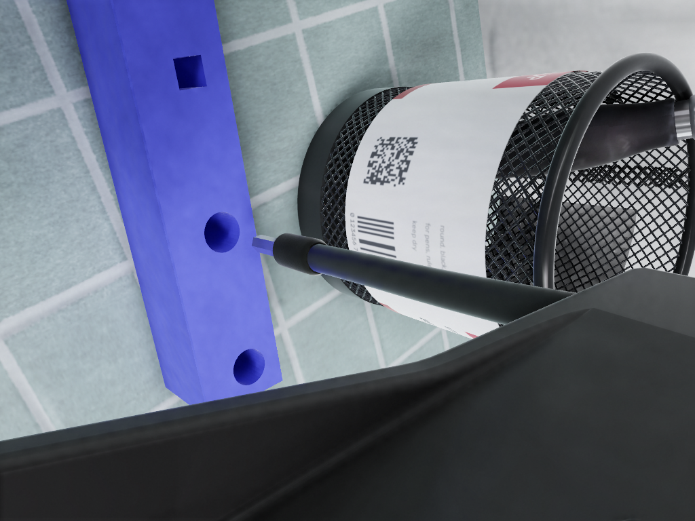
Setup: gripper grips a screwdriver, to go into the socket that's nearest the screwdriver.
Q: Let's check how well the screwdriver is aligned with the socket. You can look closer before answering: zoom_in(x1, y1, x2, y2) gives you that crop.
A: zoom_in(180, 130, 370, 320)
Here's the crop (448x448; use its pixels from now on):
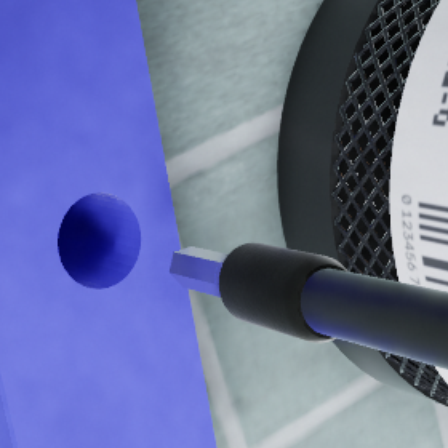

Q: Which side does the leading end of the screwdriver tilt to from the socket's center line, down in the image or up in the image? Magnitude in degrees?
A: 1° down

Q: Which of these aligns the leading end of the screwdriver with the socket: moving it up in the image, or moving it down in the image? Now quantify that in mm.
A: 0.2 mm up

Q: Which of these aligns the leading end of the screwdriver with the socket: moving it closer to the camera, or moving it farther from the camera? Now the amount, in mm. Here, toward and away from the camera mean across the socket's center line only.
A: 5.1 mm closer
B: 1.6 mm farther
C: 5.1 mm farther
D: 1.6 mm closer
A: A

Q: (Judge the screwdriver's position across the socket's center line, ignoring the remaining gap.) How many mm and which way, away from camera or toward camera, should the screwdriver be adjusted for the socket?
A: 5.1 mm toward the camera.

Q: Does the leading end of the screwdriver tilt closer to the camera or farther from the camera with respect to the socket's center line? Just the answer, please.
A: Farther

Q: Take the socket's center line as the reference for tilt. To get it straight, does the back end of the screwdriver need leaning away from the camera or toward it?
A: Away from the camera
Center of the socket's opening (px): (100, 241)
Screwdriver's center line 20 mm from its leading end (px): (270, 285)
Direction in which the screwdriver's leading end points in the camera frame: [-0.54, -0.12, 0.83]
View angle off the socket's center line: 31°
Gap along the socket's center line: 9.4 mm
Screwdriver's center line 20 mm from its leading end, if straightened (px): (297, 297)
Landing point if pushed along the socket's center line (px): (138, 253)
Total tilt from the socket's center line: 10°
